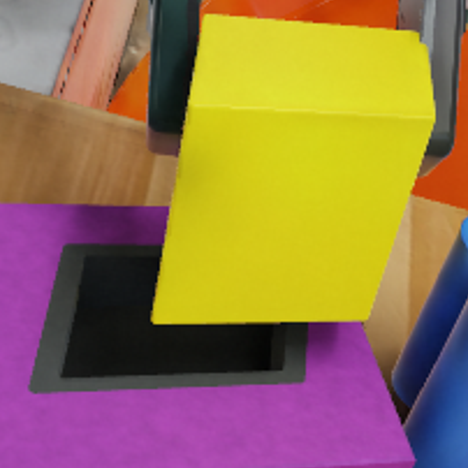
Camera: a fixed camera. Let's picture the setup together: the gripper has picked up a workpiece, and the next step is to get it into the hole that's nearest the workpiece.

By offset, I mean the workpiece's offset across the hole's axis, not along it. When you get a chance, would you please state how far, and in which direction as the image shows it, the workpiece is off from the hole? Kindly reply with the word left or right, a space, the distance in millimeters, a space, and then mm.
right 12.2 mm
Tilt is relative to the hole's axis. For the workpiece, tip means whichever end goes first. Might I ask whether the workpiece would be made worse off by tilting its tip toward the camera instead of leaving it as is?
Yes
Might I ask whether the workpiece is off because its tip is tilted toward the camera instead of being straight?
Yes
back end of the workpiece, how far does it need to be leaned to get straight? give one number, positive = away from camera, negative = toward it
-6°
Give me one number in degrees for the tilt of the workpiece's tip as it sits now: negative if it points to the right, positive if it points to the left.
-3°
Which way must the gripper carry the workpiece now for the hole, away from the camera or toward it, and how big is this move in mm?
Toward the camera, 7.0 mm.
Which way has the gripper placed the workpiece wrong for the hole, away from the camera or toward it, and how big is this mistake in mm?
Away from the camera, 7.0 mm.
